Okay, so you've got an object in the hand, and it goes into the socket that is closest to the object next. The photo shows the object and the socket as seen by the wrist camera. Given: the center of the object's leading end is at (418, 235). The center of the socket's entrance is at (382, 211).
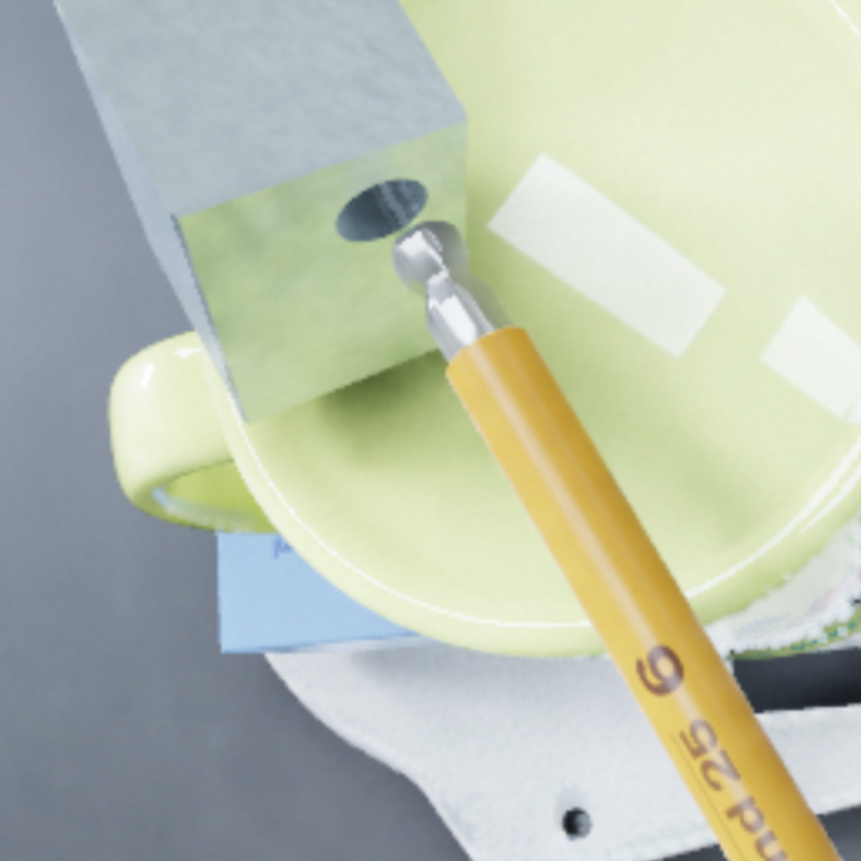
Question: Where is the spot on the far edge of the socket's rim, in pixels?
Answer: (395, 232)
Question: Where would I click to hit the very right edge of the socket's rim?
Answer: (426, 188)
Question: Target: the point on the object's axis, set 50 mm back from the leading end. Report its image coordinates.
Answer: (721, 754)
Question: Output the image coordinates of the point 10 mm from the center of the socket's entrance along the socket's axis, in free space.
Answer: (437, 306)
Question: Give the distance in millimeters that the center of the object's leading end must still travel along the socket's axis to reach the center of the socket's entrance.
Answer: 3 mm
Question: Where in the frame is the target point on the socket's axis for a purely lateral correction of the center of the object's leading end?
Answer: (400, 243)
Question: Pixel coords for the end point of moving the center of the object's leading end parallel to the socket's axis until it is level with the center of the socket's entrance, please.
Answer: (399, 203)
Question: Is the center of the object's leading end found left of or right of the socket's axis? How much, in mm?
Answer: Right, 2 mm
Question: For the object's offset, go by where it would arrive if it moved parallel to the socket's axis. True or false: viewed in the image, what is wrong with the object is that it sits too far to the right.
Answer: True
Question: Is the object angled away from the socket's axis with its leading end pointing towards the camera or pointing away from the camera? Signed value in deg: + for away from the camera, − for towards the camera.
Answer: -5
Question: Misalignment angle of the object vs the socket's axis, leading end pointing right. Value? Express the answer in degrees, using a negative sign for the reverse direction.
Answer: 0
